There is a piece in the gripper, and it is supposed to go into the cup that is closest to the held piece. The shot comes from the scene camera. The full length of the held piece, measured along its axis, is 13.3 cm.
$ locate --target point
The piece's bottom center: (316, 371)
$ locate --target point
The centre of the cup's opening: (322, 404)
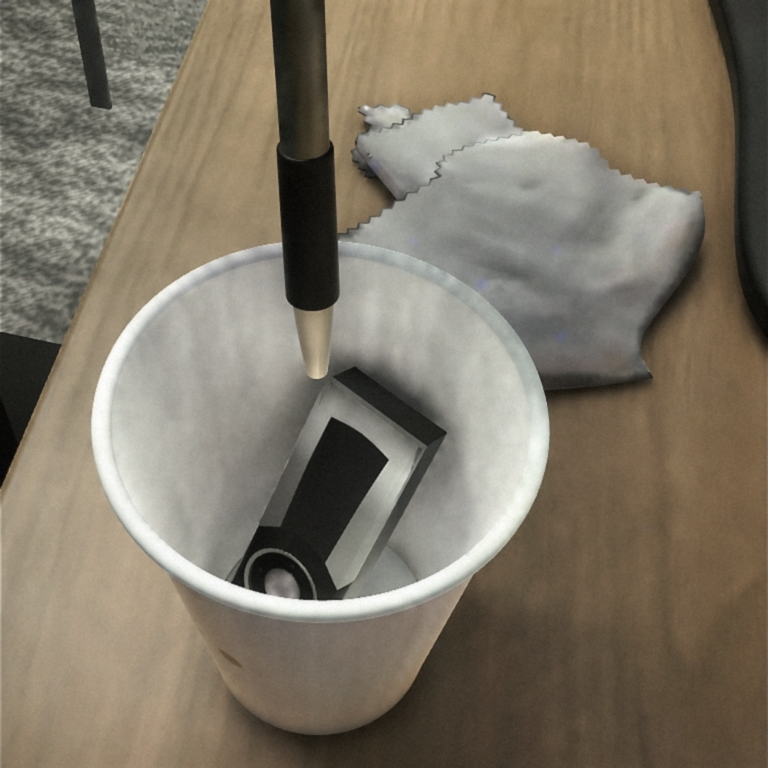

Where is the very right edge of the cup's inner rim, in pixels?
(532, 406)

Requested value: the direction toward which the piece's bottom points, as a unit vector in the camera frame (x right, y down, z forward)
[0.00, 0.72, 0.69]

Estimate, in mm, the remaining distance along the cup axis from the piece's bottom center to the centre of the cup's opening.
11.6 mm

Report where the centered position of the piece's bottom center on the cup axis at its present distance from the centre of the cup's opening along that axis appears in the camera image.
(323, 369)

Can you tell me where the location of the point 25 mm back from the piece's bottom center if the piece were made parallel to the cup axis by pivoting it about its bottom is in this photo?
(317, 283)

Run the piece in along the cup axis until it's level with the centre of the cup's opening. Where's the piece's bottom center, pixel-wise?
(316, 406)

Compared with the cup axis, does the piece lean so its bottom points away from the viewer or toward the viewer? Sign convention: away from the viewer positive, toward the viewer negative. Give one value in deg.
-10

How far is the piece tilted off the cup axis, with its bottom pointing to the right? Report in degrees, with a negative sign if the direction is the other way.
3

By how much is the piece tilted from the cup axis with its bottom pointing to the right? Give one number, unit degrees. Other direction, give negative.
3

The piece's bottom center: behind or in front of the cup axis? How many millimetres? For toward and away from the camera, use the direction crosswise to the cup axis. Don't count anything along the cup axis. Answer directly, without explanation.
in front, 0.6 mm
